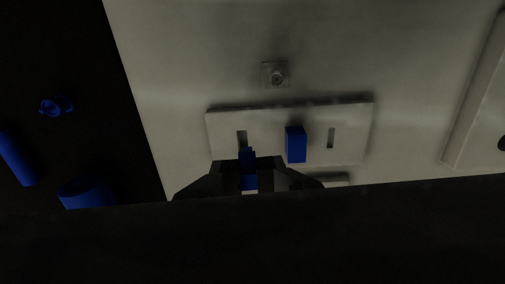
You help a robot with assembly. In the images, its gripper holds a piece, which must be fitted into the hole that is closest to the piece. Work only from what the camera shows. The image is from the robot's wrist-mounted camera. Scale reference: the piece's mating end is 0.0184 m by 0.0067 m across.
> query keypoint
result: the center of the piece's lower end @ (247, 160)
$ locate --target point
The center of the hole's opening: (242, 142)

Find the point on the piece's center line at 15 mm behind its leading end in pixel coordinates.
(248, 172)

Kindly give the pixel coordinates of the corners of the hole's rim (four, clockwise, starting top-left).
(236, 130), (246, 130), (248, 153), (239, 154)

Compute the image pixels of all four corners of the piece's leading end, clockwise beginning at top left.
(241, 147), (252, 146), (254, 172), (243, 173)

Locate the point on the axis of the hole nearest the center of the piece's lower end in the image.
(240, 160)

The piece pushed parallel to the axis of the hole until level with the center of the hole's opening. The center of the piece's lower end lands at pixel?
(248, 142)

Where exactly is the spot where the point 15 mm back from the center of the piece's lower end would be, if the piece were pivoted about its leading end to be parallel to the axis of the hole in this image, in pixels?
(246, 173)

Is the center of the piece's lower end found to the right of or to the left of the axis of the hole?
Right

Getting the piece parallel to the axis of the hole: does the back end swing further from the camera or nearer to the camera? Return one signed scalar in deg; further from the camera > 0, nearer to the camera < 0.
4

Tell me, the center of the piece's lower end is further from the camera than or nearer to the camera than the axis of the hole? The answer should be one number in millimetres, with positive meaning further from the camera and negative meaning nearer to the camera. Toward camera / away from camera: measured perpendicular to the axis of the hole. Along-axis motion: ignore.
-0.8
